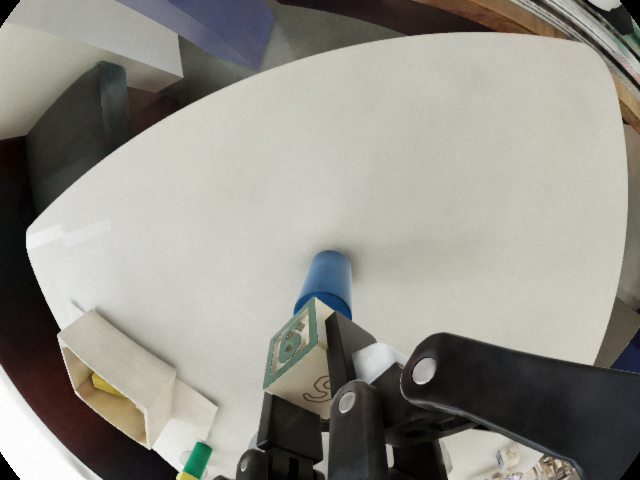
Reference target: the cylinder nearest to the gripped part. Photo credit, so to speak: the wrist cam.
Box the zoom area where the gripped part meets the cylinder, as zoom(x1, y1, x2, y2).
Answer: zoom(240, 260, 390, 410)
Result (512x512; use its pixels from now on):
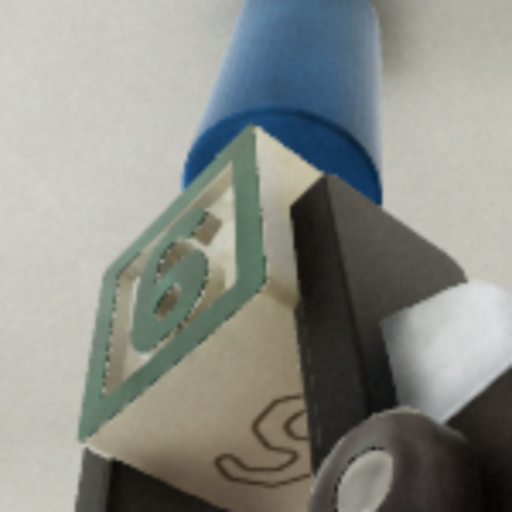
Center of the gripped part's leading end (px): (266, 262)
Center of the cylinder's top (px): (280, 200)
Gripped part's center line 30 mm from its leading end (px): (283, 437)
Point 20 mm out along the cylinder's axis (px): (266, 290)
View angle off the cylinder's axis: 34°
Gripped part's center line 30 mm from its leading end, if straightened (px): (236, 436)
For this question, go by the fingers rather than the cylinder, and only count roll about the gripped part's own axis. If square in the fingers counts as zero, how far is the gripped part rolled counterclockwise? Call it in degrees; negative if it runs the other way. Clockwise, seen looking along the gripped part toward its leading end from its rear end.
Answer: -1
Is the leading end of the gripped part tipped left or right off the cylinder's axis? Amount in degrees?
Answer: Left, 9°
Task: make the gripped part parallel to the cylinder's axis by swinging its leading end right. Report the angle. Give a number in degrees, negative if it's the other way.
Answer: 9
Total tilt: 9°
